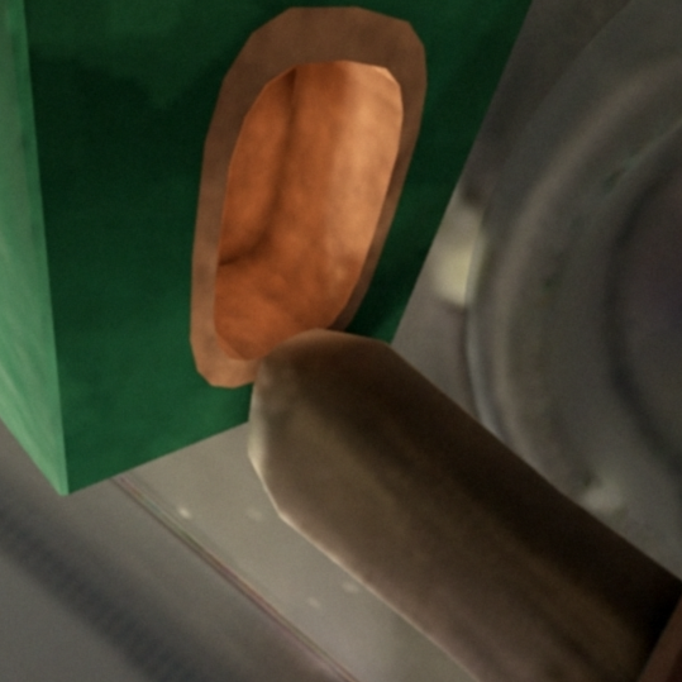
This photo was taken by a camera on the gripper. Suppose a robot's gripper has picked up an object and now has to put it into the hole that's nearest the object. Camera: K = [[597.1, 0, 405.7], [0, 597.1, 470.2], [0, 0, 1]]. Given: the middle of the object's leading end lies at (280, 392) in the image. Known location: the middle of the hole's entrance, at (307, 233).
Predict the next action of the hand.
Swing the object's rear end 5° down in the image, pivoting on its leading end. Move the object 13.7 mm up in the image and 15.4 mm toward the camera. Then slide it straight in.
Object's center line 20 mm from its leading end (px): (408, 498)
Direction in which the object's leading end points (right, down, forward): [-0.75, -0.61, 0.26]
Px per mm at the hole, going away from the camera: 7.3
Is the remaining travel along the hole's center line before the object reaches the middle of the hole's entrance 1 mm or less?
Yes
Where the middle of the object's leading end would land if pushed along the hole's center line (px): (279, 391)
